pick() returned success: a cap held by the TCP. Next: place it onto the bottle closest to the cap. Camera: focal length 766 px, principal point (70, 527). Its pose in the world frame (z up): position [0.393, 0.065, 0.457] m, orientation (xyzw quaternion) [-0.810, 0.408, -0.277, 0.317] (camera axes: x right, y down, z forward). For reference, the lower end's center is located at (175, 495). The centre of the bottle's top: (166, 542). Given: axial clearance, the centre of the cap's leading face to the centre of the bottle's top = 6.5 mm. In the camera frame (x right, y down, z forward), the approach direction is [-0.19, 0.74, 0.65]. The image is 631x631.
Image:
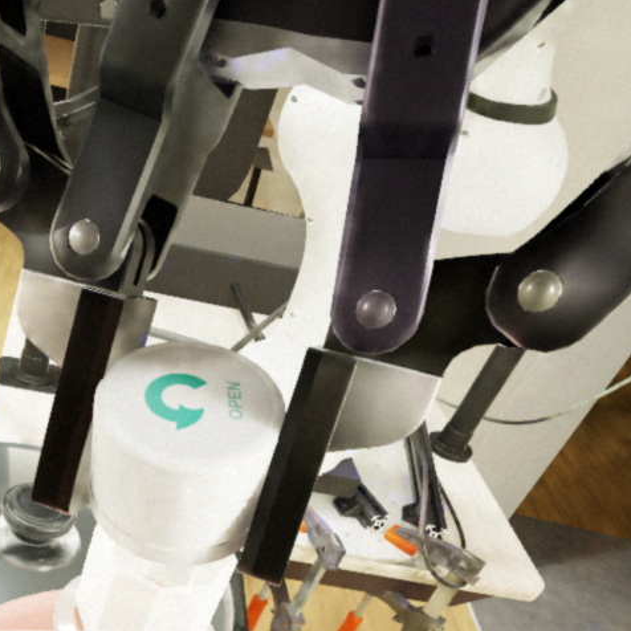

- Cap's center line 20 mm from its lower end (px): (188, 412)
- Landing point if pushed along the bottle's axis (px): (166, 522)
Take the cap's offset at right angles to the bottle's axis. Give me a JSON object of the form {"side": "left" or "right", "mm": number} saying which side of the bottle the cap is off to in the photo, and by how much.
{"side": "left", "mm": 1.2}
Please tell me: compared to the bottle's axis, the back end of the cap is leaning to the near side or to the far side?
Near side
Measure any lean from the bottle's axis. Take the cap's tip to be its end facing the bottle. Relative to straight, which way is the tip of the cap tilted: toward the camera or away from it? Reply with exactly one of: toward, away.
away
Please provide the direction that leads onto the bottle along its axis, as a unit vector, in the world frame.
[0.00, 0.00, -1.00]
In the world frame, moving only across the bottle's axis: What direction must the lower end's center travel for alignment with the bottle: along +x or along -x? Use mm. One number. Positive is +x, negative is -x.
-5.0
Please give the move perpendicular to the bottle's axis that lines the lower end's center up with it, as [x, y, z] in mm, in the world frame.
[-5.0, -2.5, 0.0]
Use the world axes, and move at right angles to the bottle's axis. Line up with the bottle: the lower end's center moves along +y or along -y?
-y
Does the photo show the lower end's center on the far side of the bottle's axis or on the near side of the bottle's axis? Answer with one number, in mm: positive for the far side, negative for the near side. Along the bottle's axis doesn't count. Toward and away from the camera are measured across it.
+5.4
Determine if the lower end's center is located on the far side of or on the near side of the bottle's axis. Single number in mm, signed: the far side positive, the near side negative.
+5.4
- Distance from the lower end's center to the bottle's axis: 5.6 mm
